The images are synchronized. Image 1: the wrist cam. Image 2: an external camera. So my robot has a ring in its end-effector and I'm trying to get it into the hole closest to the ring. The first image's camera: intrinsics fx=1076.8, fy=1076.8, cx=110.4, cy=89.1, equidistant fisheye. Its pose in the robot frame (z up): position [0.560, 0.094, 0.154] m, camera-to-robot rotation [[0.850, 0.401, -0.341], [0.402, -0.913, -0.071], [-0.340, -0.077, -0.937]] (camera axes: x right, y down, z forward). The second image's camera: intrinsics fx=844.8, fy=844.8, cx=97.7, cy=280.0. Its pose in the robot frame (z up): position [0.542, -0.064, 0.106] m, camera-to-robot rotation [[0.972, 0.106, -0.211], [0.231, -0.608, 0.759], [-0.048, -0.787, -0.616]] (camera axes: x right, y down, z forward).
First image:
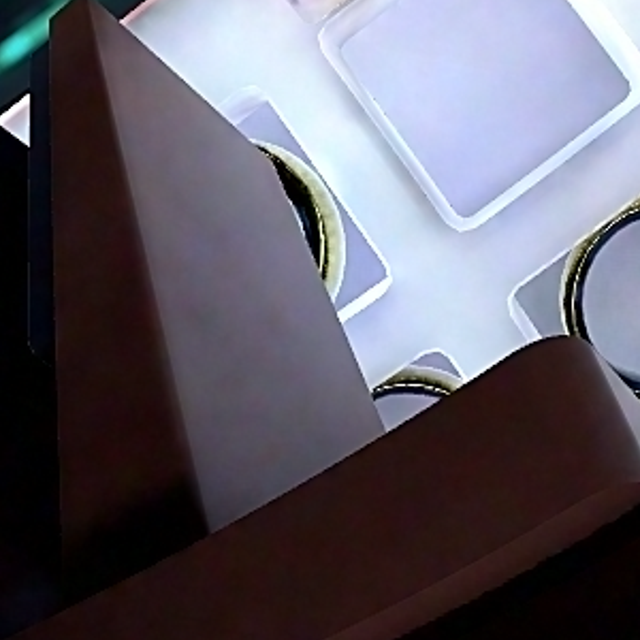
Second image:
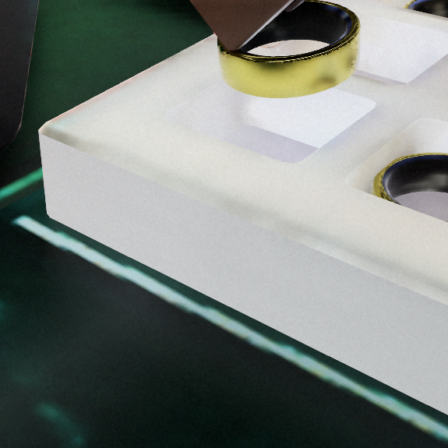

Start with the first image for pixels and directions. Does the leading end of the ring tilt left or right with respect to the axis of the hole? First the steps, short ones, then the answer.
Leading end at (239, 249)
10 mm back along its center line: (202, 256)
If it were straight, that would be at (215, 256)
The difference has a component of 12.9 px left
At about 10.08 px/mm, that's 12.9 / 10.08 = 1.3 mm
Its rear end leans asin(1.3 / 10) = 7° that way, so its leading end points right
Answer: right
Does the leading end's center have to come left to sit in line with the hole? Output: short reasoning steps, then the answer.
Leading end at (239, 249), hole at (227, 250)
Gap along the axis ≈ 7.3 mm
Pushed straight in, it lands at (253, 245)
Its miss has a component of 26.8 px right
Scale that way ≈ 8.72 px/mm
Offset = 26.8 / 8.72 = 3.1 mm
Answer: yes
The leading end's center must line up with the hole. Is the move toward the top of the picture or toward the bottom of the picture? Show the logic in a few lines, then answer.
Leading end at (239, 249), hole at (227, 250)
Gap along the axis ≈ 7.3 mm
Pushed straight in, it lands at (253, 245)
Its miss has a component of 5.5 px toward the top of the picture
Scale that way ≈ 8.92 px/mm
Offset = 5.5 / 8.92 = 0.6 mm
Answer: down
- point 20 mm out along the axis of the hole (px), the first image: (176, 264)
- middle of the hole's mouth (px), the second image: (269, 109)
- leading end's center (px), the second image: (288, 66)
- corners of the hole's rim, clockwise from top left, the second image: (160, 116), (249, 64), (378, 102), (294, 165)
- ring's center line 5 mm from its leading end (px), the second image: (287, 39)
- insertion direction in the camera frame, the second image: [0.05, 0.79, 0.62]
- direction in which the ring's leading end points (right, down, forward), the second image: [0.17, 0.76, 0.63]
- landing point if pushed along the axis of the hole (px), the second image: (284, 105)
